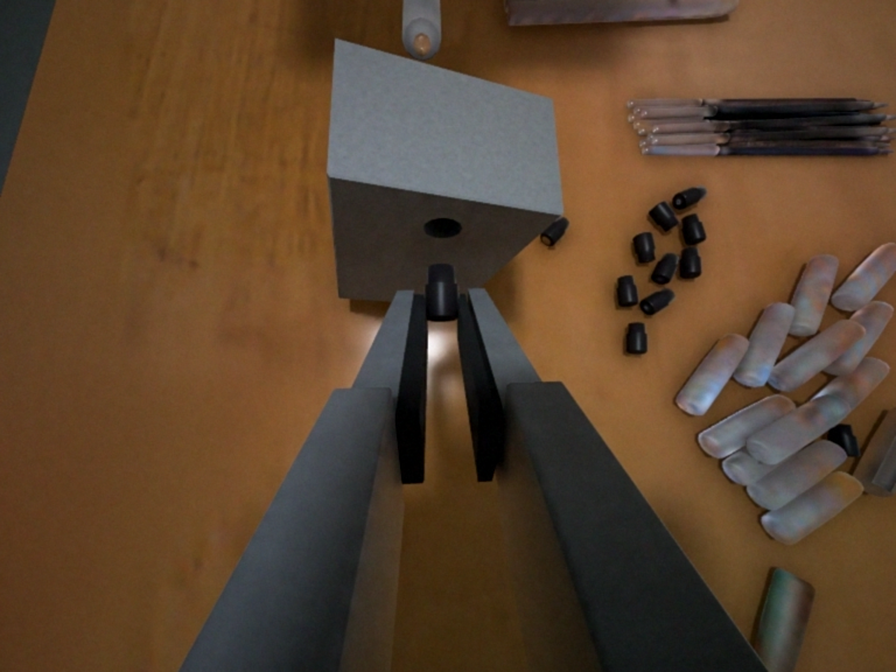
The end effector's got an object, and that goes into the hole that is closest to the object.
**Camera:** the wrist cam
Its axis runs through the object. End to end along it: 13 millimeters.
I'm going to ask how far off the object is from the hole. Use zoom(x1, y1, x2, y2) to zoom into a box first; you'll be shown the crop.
zoom(330, 180, 500, 350)
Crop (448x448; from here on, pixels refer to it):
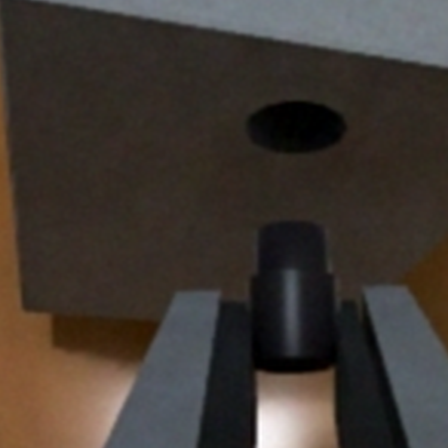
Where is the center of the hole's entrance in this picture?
[295, 129]
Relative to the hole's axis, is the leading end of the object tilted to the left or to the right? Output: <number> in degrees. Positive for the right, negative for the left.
0
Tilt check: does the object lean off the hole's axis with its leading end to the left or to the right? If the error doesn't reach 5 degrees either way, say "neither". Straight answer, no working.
neither
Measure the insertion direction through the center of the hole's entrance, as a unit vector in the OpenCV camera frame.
[-0.02, -0.98, 0.20]
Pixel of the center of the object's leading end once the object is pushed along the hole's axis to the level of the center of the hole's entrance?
[290, 131]
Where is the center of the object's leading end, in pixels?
[291, 231]
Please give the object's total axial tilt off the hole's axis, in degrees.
6
